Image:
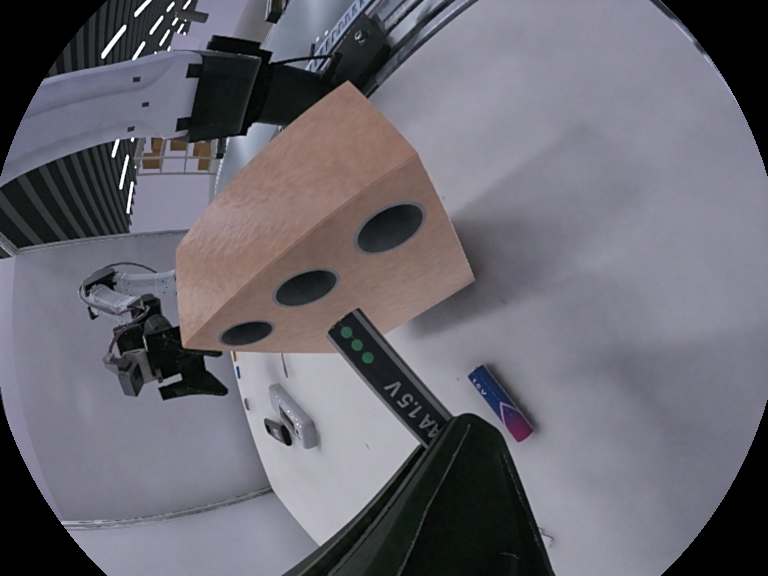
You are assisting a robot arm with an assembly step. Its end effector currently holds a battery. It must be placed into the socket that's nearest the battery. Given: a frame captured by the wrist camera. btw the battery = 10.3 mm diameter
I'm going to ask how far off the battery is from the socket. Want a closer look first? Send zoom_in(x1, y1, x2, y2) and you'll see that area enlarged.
zoom_in(170, 180, 470, 480)
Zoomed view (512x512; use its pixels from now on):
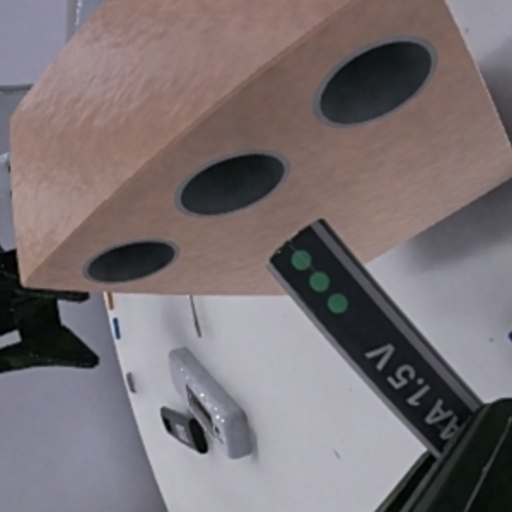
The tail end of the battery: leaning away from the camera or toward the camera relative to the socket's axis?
away
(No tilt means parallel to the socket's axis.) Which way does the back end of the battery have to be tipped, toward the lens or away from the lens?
Toward the lens
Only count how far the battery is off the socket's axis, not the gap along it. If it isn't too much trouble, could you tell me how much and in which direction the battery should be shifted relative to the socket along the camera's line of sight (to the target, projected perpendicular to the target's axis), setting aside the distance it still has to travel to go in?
1.4 mm away from the camera
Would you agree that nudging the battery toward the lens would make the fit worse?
Yes
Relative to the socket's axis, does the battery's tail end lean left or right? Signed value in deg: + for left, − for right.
-17
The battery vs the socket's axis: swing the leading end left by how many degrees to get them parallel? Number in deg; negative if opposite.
-17
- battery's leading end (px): [292, 239]
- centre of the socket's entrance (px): [233, 186]
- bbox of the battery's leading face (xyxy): [262, 215, 321, 263]
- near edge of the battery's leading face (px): [293, 232]
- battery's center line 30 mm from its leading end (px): [435, 403]
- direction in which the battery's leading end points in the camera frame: [-0.65, -0.75, 0.12]
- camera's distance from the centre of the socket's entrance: 7.0 cm
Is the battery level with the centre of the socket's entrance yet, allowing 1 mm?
no
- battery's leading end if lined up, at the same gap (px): [258, 256]
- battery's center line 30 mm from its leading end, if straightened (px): [386, 447]
